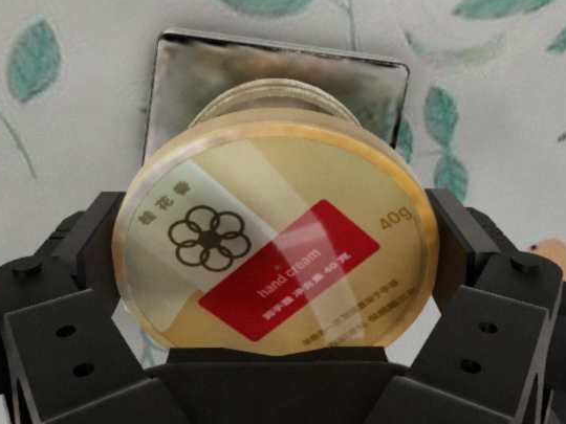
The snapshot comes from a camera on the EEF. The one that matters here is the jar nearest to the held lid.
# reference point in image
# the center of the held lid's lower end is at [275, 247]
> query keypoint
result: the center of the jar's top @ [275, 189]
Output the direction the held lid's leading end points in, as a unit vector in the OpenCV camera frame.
[0.00, -0.41, 0.91]

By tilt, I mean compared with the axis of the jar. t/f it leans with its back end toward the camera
false

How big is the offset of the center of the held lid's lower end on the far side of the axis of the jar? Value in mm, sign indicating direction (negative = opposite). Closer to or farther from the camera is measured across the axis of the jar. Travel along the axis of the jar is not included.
-9.1

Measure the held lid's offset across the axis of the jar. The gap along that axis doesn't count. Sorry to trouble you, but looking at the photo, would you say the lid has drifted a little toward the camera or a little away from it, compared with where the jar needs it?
toward

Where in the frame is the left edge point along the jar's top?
[173, 193]

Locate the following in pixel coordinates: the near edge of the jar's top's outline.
[272, 88]

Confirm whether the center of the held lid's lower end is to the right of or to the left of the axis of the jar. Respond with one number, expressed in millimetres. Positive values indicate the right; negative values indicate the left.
-0.7

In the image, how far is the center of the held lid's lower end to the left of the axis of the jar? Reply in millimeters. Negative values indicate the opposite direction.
0.7

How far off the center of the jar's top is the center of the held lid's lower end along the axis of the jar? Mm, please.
63.7 mm

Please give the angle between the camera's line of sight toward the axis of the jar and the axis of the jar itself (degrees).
20°

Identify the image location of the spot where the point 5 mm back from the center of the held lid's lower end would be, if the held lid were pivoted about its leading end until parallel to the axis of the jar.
[275, 256]

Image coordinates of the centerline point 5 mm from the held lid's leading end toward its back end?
[275, 261]

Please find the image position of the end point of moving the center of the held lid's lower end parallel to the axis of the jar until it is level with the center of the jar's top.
[273, 164]

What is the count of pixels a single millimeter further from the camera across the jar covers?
2.7
